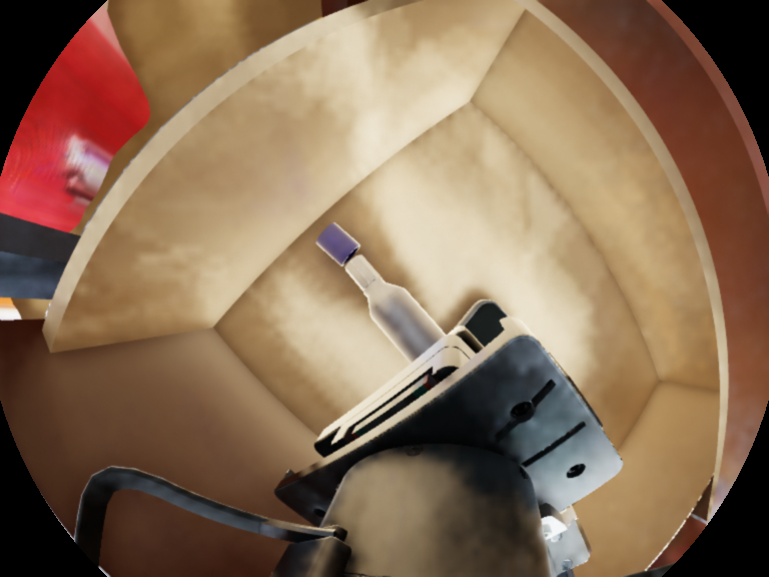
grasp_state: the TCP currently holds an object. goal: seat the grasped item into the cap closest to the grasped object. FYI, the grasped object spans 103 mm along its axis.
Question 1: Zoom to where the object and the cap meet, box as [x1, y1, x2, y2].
[310, 200, 420, 310]
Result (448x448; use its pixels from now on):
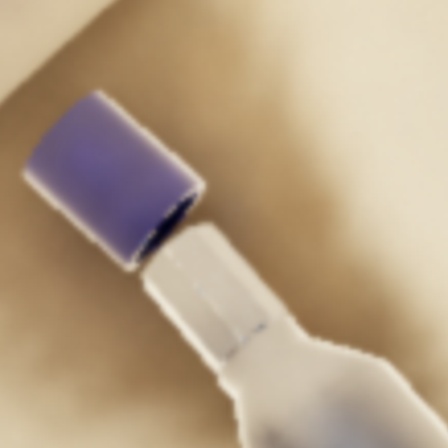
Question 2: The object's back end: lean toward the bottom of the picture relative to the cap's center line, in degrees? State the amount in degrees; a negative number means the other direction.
+7
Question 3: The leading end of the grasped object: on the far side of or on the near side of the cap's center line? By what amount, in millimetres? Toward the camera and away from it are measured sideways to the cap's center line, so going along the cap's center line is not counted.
Unclear from this view: somewhere between 19.0 mm to the near side and 2.0 mm to the far side. A closer look or another angle would help.
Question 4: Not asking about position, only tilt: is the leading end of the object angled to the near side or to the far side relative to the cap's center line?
far side
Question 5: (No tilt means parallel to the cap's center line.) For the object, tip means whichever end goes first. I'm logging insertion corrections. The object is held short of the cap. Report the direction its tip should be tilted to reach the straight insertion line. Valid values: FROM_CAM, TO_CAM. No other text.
TO_CAM
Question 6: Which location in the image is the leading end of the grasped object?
(177,255)
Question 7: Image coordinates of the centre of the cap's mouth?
(166,226)
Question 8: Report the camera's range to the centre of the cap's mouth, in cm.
17.5 cm
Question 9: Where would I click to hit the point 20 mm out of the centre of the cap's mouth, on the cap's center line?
(263,312)
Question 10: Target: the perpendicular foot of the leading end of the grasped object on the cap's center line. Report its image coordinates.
(189,247)
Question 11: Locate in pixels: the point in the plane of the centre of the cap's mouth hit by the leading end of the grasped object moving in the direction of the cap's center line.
(154,234)
